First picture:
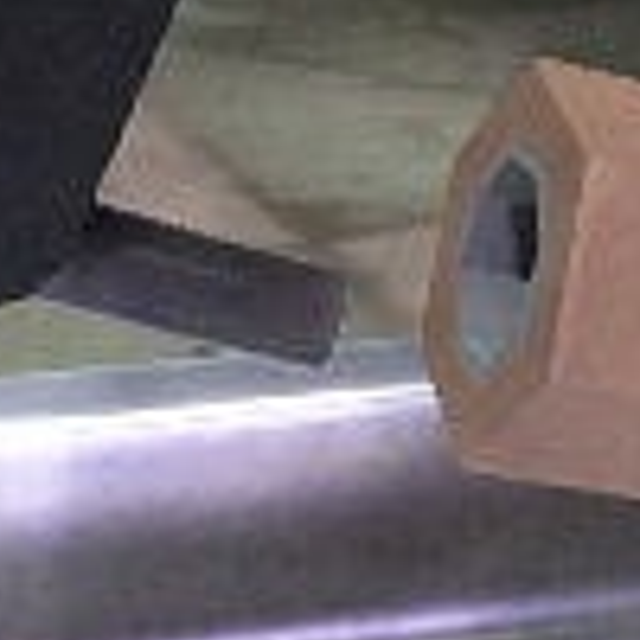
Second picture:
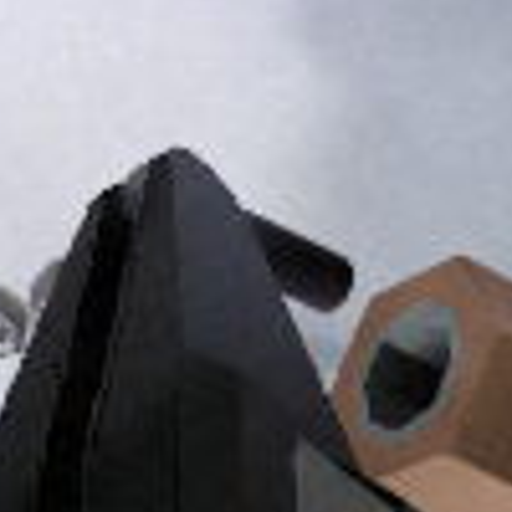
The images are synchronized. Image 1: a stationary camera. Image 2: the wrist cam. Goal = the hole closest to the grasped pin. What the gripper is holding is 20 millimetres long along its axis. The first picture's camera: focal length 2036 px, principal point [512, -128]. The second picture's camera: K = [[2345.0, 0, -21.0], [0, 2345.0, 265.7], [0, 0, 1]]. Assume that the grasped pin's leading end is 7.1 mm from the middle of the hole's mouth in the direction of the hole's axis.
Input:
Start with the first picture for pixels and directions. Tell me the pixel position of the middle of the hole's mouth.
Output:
[497, 258]
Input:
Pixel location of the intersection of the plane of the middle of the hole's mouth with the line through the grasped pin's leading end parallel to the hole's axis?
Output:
[466, 348]
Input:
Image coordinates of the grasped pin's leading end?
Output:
[330, 323]
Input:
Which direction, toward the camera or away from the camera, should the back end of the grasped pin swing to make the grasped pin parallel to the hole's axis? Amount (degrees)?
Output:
Toward, 0.9°
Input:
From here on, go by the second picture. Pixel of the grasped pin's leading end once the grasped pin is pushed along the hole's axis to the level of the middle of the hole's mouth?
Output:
[403, 320]
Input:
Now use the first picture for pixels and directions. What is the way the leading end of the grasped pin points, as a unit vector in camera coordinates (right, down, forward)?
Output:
[0.90, 0.32, 0.31]
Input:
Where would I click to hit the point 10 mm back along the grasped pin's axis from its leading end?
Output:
[128, 268]
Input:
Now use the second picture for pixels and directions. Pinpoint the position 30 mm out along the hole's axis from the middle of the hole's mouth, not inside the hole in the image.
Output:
[92, 217]
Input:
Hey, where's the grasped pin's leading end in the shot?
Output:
[335, 286]
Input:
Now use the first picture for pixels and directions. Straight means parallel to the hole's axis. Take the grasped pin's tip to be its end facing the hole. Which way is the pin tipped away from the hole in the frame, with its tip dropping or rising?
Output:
dropping
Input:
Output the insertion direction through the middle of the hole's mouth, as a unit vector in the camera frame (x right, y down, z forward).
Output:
[0.91, 0.25, 0.34]
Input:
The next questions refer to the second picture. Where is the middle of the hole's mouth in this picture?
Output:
[406, 371]
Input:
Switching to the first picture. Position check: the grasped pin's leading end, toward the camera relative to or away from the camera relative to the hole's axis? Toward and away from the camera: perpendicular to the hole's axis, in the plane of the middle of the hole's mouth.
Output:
Away
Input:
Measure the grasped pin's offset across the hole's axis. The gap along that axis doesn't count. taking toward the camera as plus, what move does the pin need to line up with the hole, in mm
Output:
+1.7 mm
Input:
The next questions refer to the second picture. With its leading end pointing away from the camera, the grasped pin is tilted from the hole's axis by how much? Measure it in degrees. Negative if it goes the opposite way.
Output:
4.5
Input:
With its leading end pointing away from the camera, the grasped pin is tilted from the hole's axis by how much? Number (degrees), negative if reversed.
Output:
4.5
